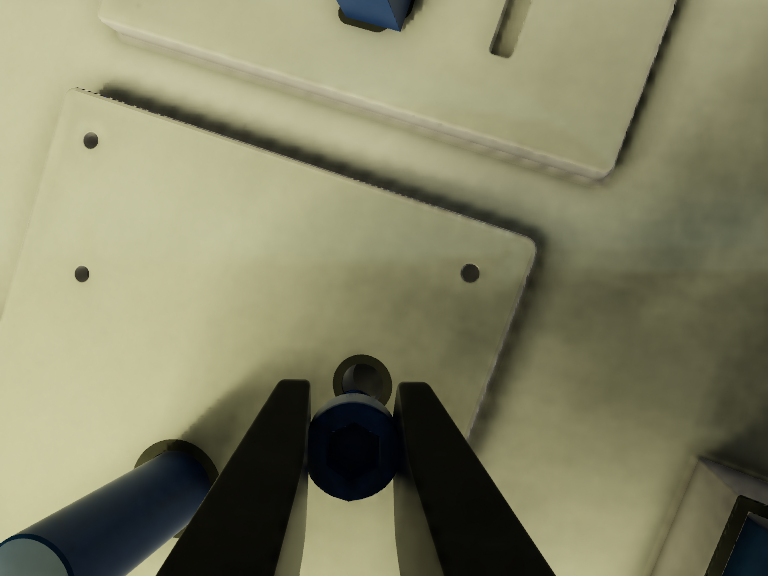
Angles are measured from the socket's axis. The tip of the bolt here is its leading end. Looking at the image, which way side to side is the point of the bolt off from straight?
Left
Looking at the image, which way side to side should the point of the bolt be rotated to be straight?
Right
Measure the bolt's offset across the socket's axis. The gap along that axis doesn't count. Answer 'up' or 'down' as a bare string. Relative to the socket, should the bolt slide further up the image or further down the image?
up
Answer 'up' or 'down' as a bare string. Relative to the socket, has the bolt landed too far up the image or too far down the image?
down
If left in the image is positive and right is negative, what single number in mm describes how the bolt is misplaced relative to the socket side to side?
-2.3 mm
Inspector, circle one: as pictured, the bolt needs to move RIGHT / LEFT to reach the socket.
Left
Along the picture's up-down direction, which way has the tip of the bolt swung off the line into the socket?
Downward
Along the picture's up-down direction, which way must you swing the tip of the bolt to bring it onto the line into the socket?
Upward
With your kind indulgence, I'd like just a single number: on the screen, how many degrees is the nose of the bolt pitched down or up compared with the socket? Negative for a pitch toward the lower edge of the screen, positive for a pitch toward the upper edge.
-4°
